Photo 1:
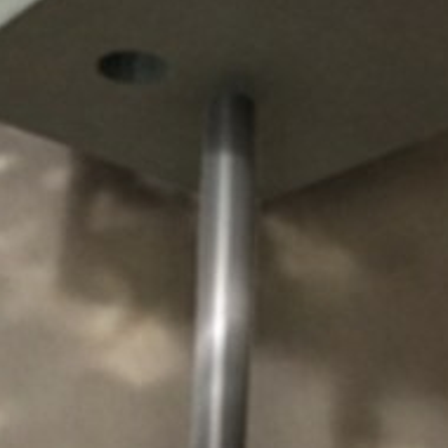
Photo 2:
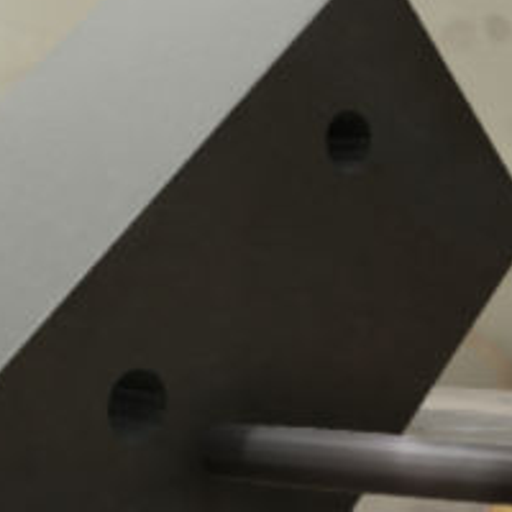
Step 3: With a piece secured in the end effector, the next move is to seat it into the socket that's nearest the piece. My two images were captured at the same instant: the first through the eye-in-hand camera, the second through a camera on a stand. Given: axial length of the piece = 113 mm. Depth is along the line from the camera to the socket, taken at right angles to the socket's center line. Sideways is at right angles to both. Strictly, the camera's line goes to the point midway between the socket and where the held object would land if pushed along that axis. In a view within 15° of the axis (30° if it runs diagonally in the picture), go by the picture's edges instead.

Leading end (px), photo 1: (231, 97)
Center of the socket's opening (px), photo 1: (133, 68)
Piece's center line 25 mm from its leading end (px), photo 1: (225, 363)
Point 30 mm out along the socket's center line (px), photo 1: (97, 404)
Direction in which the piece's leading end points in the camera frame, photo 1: [0.04, -0.96, 0.28]
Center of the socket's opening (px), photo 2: (137, 405)
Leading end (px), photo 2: (211, 450)
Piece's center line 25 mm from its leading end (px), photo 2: (433, 468)
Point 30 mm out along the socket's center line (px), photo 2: (389, 460)
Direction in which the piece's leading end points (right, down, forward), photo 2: [-0.68, 0.21, 0.70]
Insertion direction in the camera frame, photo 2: [-0.63, 0.13, 0.77]
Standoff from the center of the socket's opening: 0.8 mm
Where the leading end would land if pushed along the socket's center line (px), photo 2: (205, 448)
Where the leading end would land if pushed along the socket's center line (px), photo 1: (232, 89)
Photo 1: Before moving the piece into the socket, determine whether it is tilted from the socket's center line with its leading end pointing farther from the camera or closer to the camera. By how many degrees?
Farther, 6 deg
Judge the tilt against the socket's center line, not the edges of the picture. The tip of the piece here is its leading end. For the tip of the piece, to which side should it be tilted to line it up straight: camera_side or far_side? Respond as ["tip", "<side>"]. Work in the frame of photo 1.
["tip", "camera_side"]
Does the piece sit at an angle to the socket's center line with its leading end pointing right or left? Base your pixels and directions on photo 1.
Left
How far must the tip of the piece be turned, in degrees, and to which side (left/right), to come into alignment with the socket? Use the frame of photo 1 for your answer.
3 degrees, right
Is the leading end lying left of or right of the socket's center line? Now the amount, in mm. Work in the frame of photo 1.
Right, 8.7 mm
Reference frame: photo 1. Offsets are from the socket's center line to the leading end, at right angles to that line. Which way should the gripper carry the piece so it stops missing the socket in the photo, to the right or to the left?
It should carry it to the left.
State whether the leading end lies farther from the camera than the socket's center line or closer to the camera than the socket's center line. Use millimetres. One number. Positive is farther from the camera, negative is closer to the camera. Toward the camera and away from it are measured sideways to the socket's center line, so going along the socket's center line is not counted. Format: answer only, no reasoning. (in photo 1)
2.4
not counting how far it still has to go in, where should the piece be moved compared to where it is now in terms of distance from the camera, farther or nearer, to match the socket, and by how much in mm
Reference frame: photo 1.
nearer, 2.4 mm
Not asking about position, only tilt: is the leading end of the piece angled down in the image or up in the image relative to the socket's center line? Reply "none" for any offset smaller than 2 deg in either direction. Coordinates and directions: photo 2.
Down
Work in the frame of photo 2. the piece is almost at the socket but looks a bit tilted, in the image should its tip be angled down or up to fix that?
its tip should be angled up.
